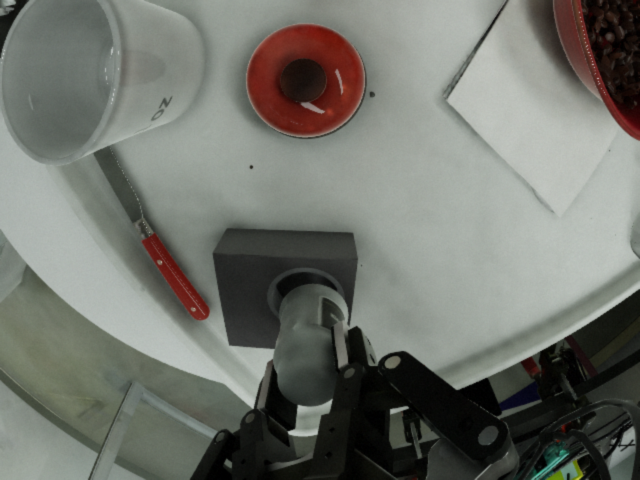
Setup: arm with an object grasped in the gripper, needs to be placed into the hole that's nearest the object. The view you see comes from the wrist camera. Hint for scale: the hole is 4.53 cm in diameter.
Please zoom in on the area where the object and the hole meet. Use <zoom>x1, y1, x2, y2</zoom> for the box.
<zoom>140, 190, 400, 450</zoom>
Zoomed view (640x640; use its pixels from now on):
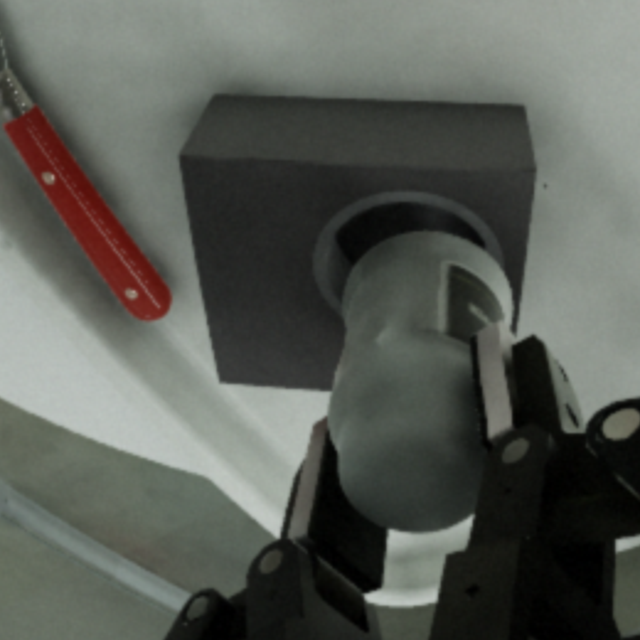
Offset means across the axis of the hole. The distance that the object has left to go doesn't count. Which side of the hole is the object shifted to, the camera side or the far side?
The far side, 2.1 mm.
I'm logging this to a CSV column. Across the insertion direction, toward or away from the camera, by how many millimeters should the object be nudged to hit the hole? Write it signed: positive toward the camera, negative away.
2.1
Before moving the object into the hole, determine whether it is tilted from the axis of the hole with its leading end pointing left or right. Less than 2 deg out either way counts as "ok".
ok
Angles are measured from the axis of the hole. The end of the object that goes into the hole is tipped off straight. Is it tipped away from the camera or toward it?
away
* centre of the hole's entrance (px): (408, 271)
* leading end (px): (427, 305)
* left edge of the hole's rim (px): (325, 266)
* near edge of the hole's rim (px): (411, 202)
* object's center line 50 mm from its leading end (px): (419, 422)
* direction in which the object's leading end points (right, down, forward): [0.02, -0.27, 0.96]
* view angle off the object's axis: 29 deg
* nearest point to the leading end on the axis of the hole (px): (406, 298)
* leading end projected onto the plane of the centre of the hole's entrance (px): (428, 278)
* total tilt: 12 deg
